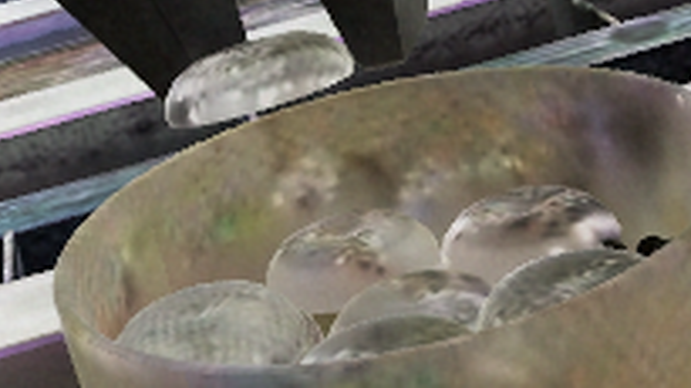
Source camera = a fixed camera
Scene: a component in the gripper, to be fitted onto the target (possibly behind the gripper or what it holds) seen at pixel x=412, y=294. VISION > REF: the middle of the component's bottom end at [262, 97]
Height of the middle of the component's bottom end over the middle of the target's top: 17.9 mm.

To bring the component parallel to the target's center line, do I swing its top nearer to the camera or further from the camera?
nearer
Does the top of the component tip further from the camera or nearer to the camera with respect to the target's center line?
further
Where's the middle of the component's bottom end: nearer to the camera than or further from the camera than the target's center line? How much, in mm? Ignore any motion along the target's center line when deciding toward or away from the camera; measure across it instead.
further, 2.3 mm
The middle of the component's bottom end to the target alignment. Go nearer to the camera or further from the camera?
nearer
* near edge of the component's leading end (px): [261, 110]
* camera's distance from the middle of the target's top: 14.2 cm
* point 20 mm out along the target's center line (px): [356, 57]
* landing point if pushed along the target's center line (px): [313, 305]
